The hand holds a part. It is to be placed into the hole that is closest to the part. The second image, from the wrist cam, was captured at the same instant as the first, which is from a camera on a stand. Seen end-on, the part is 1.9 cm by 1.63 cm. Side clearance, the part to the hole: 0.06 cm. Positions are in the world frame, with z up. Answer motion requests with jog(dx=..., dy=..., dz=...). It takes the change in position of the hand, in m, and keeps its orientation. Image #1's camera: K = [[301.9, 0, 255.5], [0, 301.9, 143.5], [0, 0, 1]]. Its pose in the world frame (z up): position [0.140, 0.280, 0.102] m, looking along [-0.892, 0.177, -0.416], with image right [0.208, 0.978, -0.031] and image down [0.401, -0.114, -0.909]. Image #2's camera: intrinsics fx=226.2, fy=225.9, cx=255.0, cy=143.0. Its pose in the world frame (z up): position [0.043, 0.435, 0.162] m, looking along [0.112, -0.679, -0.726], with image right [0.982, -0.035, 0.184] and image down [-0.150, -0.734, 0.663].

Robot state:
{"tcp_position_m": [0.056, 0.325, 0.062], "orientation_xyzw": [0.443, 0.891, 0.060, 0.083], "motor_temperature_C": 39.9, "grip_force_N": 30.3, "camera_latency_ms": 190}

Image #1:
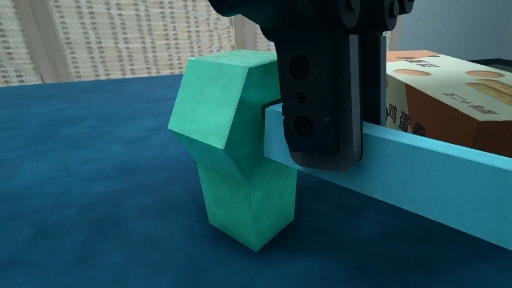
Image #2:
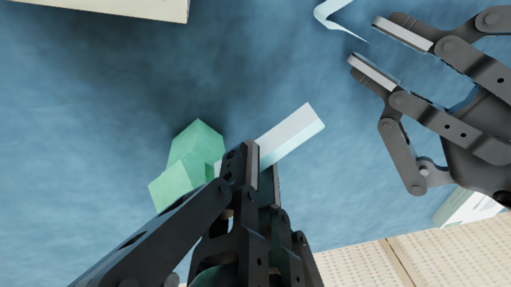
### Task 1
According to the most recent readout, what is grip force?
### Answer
30.3 N
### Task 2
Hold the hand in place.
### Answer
jog(dx=0.000, dy=0.000, dz=0.000)
